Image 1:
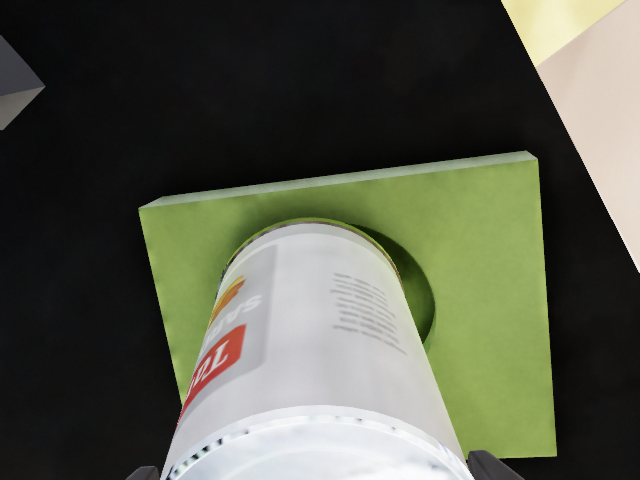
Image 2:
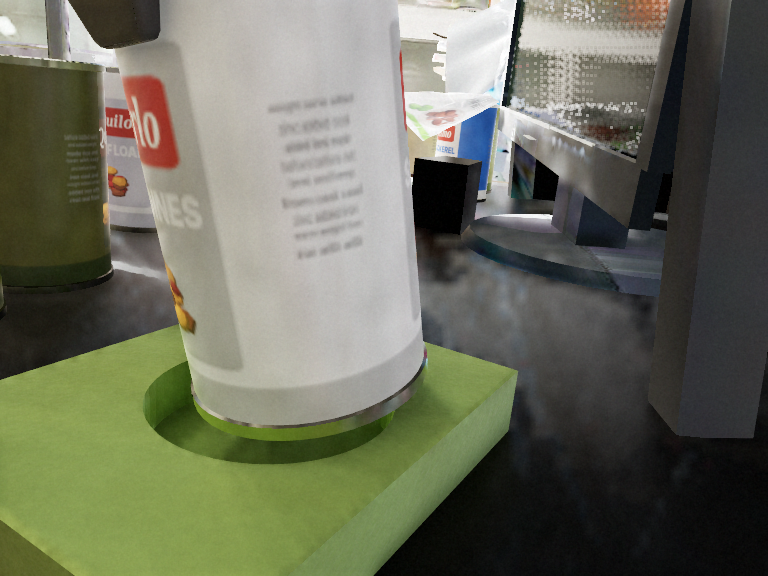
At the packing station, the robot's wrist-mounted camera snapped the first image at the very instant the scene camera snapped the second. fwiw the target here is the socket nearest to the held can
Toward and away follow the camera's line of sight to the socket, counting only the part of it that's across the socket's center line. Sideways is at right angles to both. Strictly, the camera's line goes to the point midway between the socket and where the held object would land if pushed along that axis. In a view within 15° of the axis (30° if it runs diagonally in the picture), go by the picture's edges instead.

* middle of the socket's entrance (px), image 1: [339, 315]
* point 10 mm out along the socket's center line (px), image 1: [334, 329]
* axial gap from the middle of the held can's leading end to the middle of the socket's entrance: 5.4 mm
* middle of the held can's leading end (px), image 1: [310, 307]
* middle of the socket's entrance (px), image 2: [273, 394]
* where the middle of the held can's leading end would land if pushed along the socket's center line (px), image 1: [313, 300]
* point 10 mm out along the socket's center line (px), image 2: [275, 354]

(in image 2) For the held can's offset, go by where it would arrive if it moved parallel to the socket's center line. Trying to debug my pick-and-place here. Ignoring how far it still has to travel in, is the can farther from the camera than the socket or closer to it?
Farther

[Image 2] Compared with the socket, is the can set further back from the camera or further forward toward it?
Further back

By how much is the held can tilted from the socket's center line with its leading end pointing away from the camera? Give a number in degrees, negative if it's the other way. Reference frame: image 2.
3.8

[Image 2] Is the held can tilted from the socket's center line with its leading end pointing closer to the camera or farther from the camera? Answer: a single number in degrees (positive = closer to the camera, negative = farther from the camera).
-3.8

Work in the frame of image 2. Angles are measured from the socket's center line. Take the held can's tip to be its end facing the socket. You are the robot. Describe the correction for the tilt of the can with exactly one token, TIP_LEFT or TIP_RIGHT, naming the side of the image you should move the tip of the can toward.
TIP_LEFT

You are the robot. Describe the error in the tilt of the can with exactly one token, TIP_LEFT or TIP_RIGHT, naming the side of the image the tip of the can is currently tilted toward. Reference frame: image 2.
TIP_RIGHT
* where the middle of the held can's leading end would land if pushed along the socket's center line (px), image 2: [310, 391]
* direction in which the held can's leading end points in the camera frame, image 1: [-0.03, -0.34, 0.94]

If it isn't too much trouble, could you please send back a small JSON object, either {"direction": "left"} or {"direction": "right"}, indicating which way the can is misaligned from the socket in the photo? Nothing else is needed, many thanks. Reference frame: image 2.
{"direction": "right"}

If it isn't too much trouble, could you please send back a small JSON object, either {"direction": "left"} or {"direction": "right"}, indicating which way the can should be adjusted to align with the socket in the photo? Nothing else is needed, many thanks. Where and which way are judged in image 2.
{"direction": "left"}
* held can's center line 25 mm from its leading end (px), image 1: [311, 352]
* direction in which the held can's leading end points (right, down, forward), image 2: [0.09, 0.92, 0.37]
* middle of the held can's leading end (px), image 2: [312, 370]

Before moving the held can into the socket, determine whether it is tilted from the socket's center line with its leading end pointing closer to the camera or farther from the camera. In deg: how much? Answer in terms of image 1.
0.6° closer

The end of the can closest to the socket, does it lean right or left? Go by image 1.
It leans left.

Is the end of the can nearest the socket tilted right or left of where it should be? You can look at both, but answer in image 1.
left
